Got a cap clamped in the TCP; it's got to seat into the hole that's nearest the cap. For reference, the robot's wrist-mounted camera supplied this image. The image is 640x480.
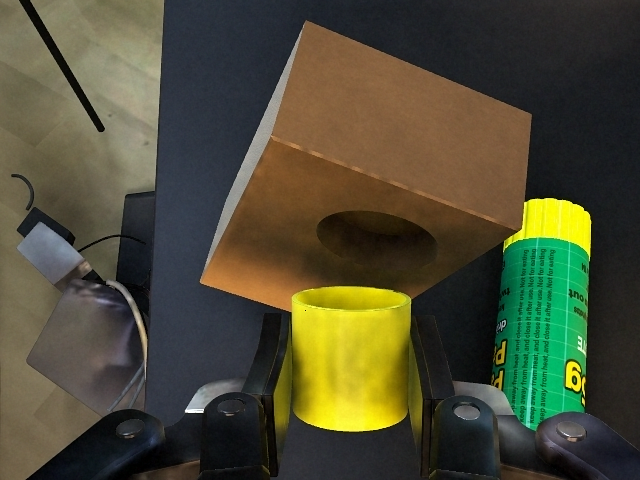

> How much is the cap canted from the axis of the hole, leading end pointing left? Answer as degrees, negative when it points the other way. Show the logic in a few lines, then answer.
Leading end at [351, 297]
20 mm back along its center line: [350, 373]
If it were straight, that would be at [335, 373]
The difference has a component of 14.7 px right
At about 4.04 px/mm, that's 14.7 / 4.04 = 3.6 mm
Its rear end leans asin(3.6 / 20) = 10° that way, so its leading end points left
Answer: +10

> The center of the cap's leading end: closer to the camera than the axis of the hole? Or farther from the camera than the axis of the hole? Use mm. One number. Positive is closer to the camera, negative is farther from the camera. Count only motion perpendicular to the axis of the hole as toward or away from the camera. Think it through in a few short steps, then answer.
Leading end at [351, 297], hole at [376, 242]
Gap along the axis ≈ 17.4 mm
Pushed straight in, it lands at [363, 237]
Its miss has a component of 2.6 px closer to the camera
Scale that way ≈ 1.69 px/mm
Offset = 2.6 / 1.69 = 1.5 mm
Answer: +1.5

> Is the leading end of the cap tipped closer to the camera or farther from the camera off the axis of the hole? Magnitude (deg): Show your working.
If it were straight, the cap would be seen about 69° from end-on
It's seen about 102° from end-on
Its rear end leans 102 - 69 = 33° farther from the camera, so its leading end points closer to the camera
Answer: Closer, 33°
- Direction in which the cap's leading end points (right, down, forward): [0.00, -0.99, -0.12]
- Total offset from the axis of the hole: 4.0 mm
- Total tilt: 35°
